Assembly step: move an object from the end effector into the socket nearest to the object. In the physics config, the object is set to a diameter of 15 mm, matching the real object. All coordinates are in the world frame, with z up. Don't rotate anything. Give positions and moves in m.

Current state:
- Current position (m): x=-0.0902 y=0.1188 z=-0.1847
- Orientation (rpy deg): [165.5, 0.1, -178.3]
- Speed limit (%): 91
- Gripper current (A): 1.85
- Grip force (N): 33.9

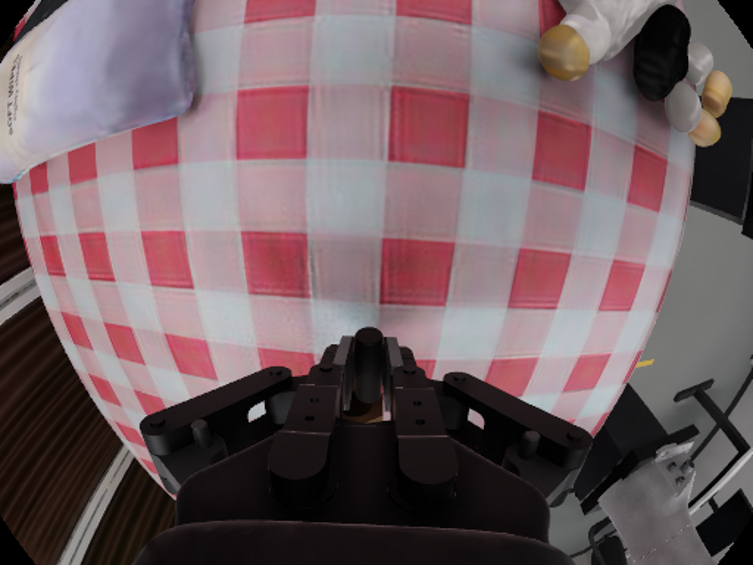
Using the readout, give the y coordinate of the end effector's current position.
0.1188
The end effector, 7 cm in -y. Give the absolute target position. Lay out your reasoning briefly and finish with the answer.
Now at x=-0.0902 y=0.1188 z=-0.1847
Move by x=0.0000 y=-0.0700 z=0.0000
x: -0.0902 + 0.0000 = -0.0902
y: 0.1188 - 0.0700 = 0.0488
z: -0.1847 + 0.0000 = -0.1847
Answer: x=-0.0902 y=0.0488 z=-0.1847
